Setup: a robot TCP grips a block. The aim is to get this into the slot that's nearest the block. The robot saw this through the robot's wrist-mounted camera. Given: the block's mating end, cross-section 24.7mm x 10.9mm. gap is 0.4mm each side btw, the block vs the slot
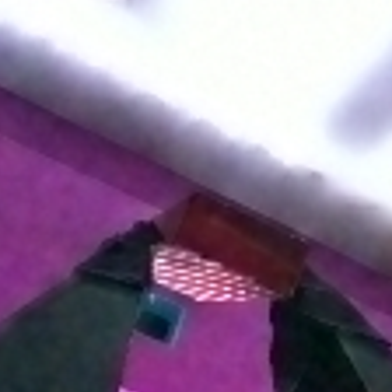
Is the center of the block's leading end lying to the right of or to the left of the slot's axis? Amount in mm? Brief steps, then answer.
Leading end at (168, 264), slot at (134, 308)
Gap along the axis ≈ 16.7 mm
Pushed straight in, it lands at (151, 287)
Its miss has a component of 15.4 px right
Scale that way ≈ 3.47 px/mm
Offset = 15.4 / 3.47 = 4.4 mm
Final answer: 4.4 mm right
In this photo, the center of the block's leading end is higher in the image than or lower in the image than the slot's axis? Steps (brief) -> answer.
Leading end at (168, 264), slot at (134, 308)
Gap along the axis ≈ 16.7 mm
Pushed straight in, it lands at (151, 287)
Its miss has a component of 22.5 px toward the top of the picture
Scale that way ≈ 3.36 px/mm
Offset = 22.5 / 3.36 = 6.7 mm
Final answer: Higher
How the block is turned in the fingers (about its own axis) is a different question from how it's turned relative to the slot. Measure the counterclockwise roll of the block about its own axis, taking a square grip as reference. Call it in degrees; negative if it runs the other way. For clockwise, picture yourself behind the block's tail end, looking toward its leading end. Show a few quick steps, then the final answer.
Across its leading end, its midline runs from (160, 283) to (177, 245)
Square in the fingers, that would run from (163, 284) to (174, 244)
So it's rolled about 9° clockwise
Final answer: -9
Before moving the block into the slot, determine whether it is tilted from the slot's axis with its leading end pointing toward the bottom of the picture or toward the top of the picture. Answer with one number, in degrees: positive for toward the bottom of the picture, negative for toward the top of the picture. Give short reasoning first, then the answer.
Leading end at (168, 264)
50 mm back along its center line: (212, 253)
If it were straight, that would be at (235, 175)
The difference has a component of 73.5 px toward the bottom of the picture
At about 4.07 px/mm, that's 73.5 / 4.07 = 18.1 mm
Its tail end leans asin(18.1 / 50) = 21° that way, so its leading end points toward the top of the picture
Final answer: -21
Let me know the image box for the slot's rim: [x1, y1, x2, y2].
[84, 271, 182, 345]
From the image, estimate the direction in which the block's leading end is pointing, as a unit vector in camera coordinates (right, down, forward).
[-0.26, 0.20, 0.95]
